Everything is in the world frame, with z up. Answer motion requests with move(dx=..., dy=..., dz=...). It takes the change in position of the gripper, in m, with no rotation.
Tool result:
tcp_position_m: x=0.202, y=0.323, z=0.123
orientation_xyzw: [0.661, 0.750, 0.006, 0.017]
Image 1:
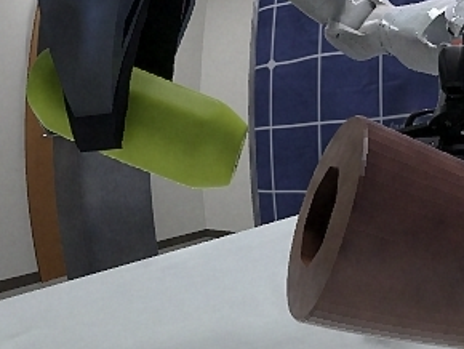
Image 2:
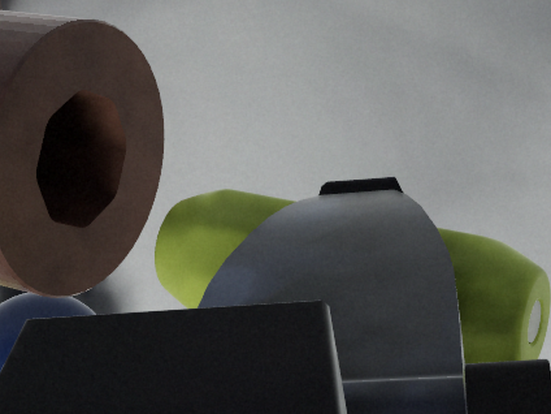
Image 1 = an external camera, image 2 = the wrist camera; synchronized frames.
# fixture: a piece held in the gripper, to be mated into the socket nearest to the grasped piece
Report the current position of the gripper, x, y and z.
x=0.202, y=0.323, z=0.123
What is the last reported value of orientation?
[0.661, 0.750, 0.006, 0.017]
